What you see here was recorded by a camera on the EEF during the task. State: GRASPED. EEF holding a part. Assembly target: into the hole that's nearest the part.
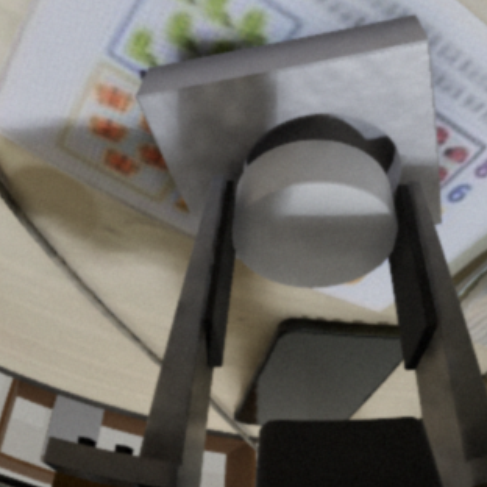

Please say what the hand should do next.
Shift the part 4 mm right and 5 mm towards the camera. Then push it straight in.
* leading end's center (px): [313, 199]
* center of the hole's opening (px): [322, 177]
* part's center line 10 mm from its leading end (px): [314, 220]
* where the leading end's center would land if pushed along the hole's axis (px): [312, 188]
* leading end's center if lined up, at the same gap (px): [323, 188]
